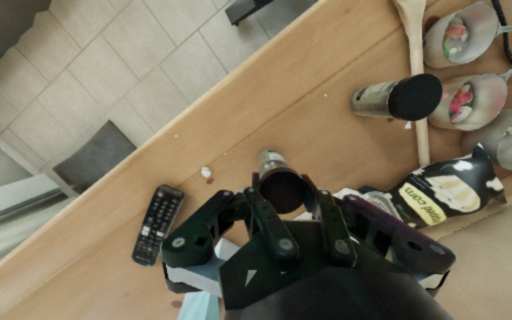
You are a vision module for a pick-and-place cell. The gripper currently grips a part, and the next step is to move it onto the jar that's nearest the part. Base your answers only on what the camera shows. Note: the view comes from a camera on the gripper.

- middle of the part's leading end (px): (280, 188)
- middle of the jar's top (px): (276, 182)
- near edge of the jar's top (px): (272, 167)
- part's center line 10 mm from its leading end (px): (282, 193)
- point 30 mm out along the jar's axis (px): (280, 196)
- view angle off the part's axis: 29°
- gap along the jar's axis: 27 mm
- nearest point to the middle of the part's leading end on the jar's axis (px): (279, 194)
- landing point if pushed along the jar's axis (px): (277, 176)
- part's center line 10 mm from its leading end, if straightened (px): (282, 193)

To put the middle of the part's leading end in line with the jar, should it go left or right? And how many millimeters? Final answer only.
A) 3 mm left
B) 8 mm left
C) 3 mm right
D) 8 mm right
A

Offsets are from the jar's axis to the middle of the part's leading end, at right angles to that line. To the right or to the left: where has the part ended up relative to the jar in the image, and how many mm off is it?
To the right, 3 mm

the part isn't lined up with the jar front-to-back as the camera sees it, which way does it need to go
back, away from the camera

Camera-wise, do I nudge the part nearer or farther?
farther

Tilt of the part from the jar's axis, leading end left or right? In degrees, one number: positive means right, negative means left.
0

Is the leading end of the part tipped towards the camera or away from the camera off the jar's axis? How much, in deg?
0°
